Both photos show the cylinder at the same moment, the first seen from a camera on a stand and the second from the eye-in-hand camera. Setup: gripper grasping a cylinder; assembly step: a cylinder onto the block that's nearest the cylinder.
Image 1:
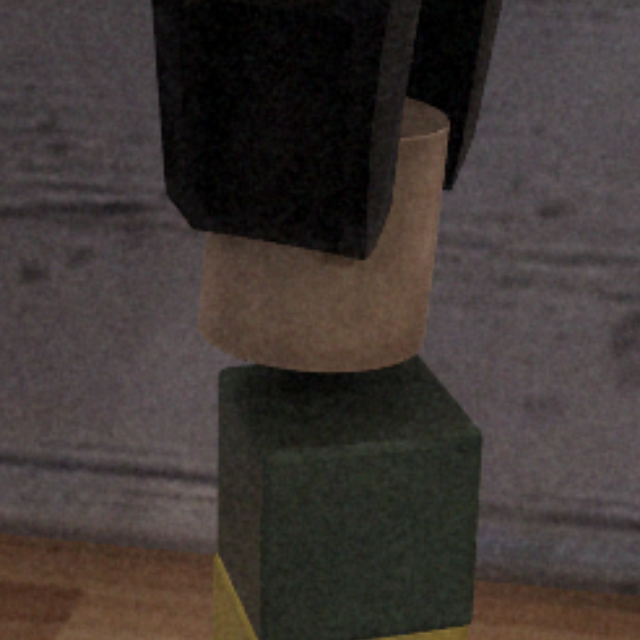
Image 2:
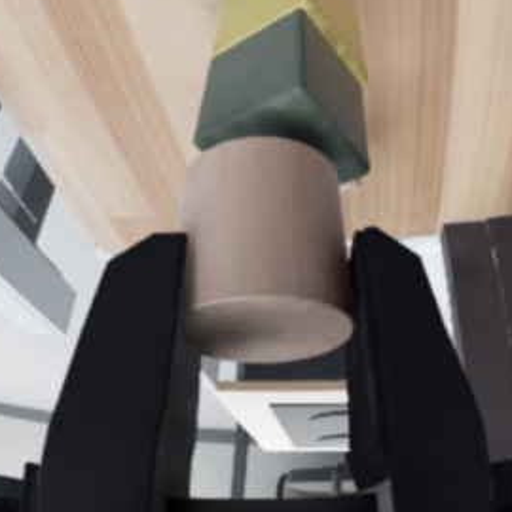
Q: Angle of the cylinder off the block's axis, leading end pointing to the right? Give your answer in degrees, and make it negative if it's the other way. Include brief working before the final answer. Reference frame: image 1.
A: Leading end at (312, 331)
10 mm back along its center line: (318, 254)
If it were straight, that would be at (314, 256)
The difference has a component of 3.7 px to the right
At about 8.18 px/mm, that's 3.7 / 8.18 = 0.5 mm
Its back end leans asin(0.5 / 10) = 3° that way, so its leading end points to the left
Answer: -3
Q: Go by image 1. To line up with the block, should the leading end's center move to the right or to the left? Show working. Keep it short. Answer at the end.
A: Leading end at (312, 331), block at (347, 396)
Gap along the axis ≈ 10.0 mm
Pushed straight on, it lands at (309, 404)
Its miss has a component of 37.7 px to the left
Scale that way ≈ 7.9 px/mm
Offset = 37.7 / 7.9 = 4.8 mm
Answer: Right
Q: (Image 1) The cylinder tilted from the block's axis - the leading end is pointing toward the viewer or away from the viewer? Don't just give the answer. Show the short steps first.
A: Leading end at (312, 331)
10 mm back along its center line: (318, 254)
If it were straight, that would be at (314, 256)
The difference has a component of 1.7 px away from the viewer
At about 2.89 px/mm, that's 1.7 / 2.89 = 0.6 mm
Its back end leans asin(0.6 / 10) = 3° that way, so its leading end points toward the viewer
Answer: Toward
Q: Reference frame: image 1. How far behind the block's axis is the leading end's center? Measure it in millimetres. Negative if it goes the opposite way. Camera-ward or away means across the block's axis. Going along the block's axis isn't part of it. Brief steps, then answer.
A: Image 1: leading end at (312, 331), block at (347, 396)
Image 2: leading end at (260, 188), block at (283, 161)
Let g be the gap along the axis, d the offset away from image 1's camera, and s the offset to the right in image 1
s ≈ -4.8 mm
In image 1 it looks 7.9 mm out along the axis: 0.91 g + 0.42 d = 7.9
In image 2 it looks -4.1 mm across the axis (right is positive): 0.95 d + 0.32 s = -4.1
Solving: g = 9.9 mm, d = -2.7 mm
Answer: -2.7
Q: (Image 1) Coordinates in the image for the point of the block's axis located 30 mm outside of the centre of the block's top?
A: (357, 173)
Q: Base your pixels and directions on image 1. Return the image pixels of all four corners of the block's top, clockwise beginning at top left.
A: (216, 363), (420, 346), (486, 430), (264, 453)
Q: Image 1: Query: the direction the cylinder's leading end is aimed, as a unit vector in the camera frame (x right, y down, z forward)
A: [-0.11, 0.96, 0.27]
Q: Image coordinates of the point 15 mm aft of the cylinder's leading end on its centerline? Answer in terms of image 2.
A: (261, 260)
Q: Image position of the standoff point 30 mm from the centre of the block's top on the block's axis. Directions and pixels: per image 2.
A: (278, 296)
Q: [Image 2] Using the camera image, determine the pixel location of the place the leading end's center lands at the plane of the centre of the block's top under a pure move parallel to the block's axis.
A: (263, 148)
